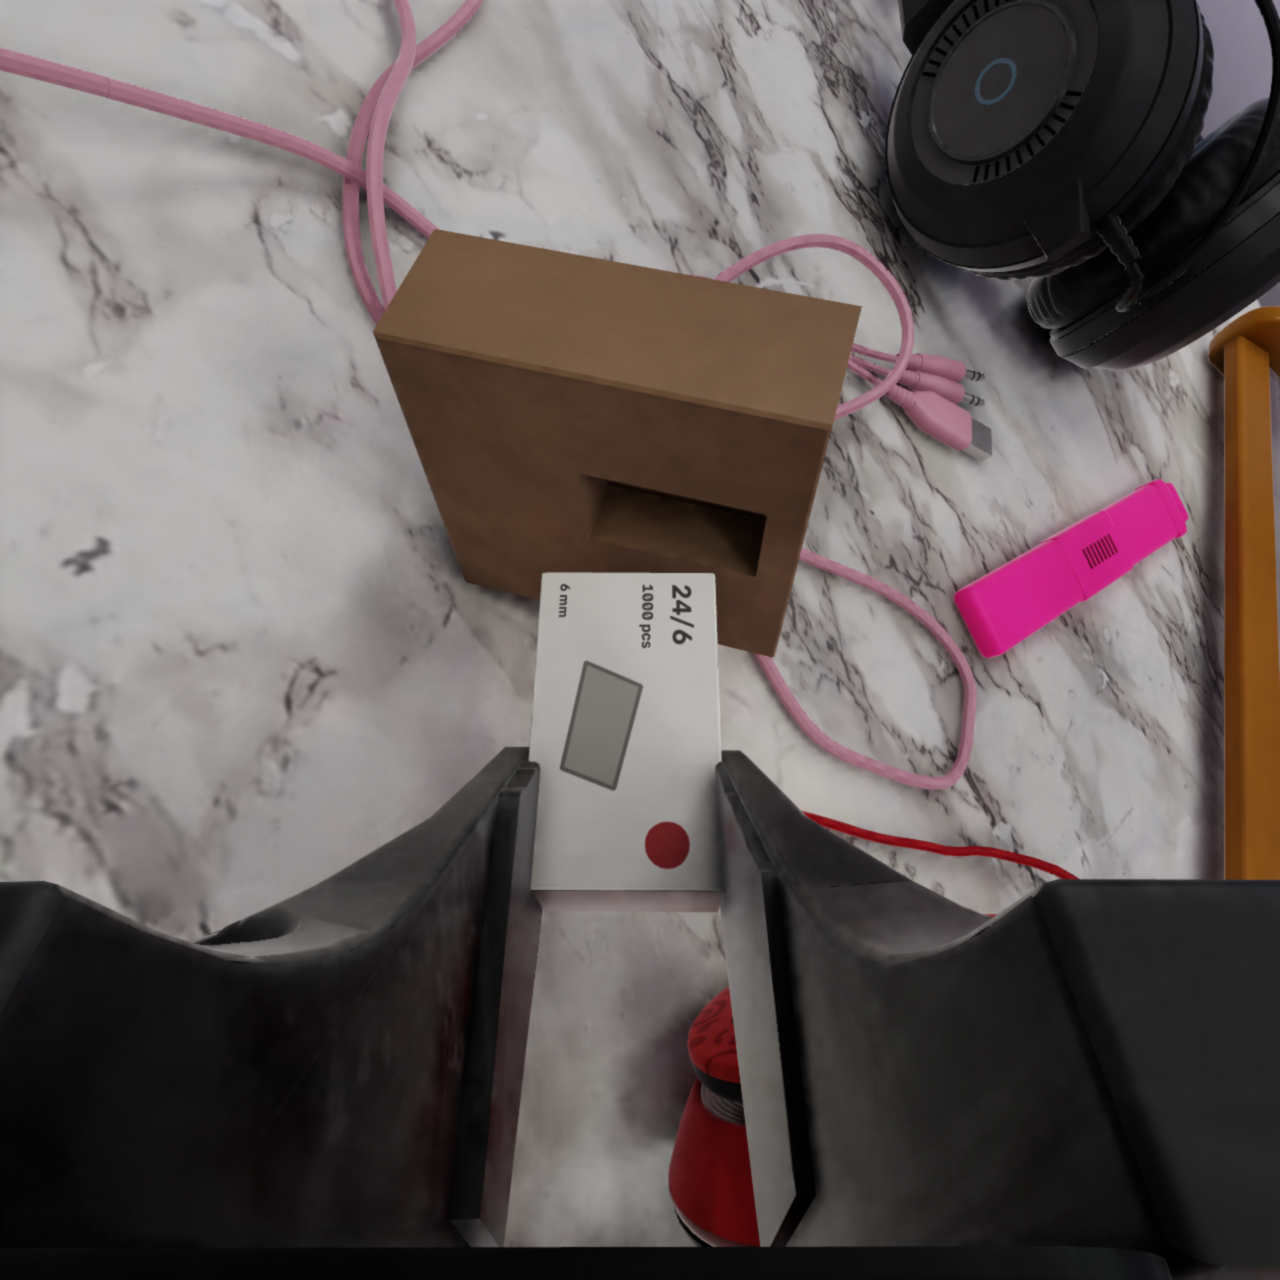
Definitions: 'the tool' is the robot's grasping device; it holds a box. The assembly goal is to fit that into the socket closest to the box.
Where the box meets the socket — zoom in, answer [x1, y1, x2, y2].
[310, 200, 1040, 930]
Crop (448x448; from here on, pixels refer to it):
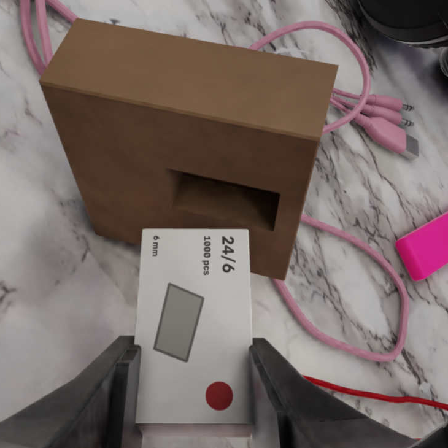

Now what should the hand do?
Tilt the box's rear end 16° left and 3° farther from the camera, pivoting on its leading end. Shift the box 3 mm right and 3 mm closer to the camera. Then push it straight in.

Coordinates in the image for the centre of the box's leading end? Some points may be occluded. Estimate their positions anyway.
(195, 242)

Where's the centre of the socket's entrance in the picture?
(221, 200)

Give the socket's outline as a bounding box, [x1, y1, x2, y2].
[165, 167, 280, 231]

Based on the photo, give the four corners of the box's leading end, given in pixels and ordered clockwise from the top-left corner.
(142, 227), (248, 228), (245, 255), (147, 255)

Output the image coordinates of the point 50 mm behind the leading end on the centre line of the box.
(192, 412)

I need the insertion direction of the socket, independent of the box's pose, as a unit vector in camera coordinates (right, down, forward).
[0.28, -0.85, 0.45]

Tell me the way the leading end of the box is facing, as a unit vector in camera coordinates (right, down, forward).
[0.01, -0.88, 0.47]

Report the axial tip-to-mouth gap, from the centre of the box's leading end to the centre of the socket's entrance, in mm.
15 mm

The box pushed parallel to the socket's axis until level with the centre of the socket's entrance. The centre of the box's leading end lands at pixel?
(209, 202)
